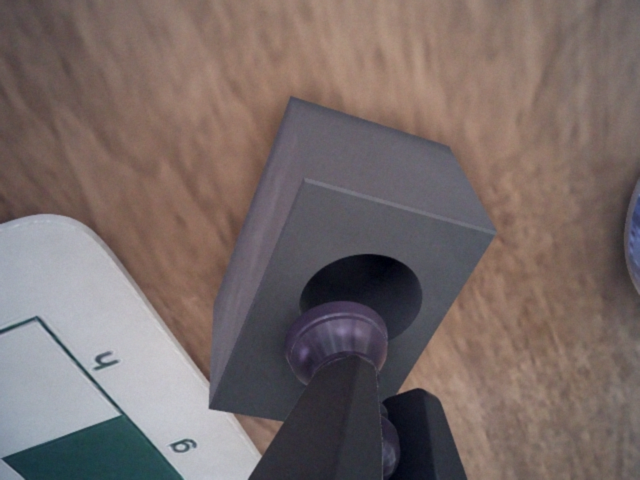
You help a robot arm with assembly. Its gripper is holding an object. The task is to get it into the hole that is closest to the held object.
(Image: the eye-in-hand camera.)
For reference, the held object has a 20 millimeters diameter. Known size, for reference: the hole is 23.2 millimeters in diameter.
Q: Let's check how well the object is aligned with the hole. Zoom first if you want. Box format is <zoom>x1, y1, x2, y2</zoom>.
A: <zoom>190, 140, 530, 480</zoom>
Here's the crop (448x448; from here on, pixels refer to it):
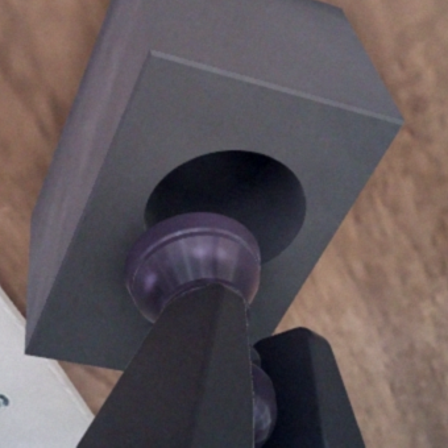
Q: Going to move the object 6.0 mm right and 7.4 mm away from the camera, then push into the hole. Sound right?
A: Not yet. That move goes the wrong way. Swing the object's rear end 3° left, pivoting on its leading end. Move the object 6.0 mm right and 7.4 mm toward the camera. Then push it straight in.
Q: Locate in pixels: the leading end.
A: (192,265)
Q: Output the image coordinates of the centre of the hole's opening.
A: (225,216)
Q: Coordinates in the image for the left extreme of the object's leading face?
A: (124,280)
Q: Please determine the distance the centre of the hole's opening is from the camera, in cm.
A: 12.4 cm
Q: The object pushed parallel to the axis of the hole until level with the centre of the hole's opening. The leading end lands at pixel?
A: (191,261)
